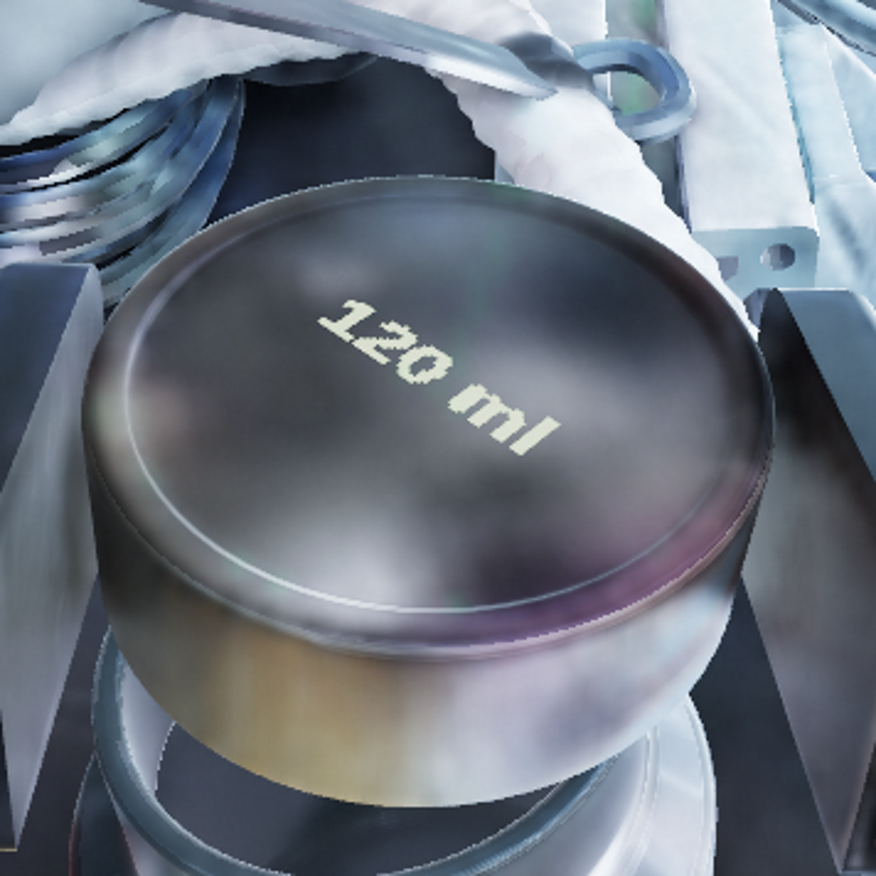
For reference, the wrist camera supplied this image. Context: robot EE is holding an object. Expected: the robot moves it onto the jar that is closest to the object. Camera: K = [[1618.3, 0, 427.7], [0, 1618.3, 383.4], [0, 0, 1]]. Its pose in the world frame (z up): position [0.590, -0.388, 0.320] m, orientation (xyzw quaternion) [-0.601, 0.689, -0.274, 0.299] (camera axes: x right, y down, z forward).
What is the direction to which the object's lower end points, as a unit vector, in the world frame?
[0.00, 0.14, -0.99]
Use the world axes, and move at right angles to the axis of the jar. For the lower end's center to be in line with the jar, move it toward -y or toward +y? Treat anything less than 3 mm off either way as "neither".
+y
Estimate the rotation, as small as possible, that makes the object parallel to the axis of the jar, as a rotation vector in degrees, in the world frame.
[-8, 0, 0]
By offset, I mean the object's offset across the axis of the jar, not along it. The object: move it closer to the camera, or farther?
Farther
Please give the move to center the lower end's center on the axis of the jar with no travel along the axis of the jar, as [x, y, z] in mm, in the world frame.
[0.9, 5.6, 0.0]
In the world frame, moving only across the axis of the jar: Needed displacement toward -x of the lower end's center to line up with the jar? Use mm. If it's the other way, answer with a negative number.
-1
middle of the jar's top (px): (366, 643)
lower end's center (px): (421, 534)
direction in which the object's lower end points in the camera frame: [-0.06, 0.75, 0.66]
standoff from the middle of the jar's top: 13 mm
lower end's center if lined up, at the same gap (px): (348, 534)
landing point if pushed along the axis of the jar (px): (435, 643)
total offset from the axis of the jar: 6 mm
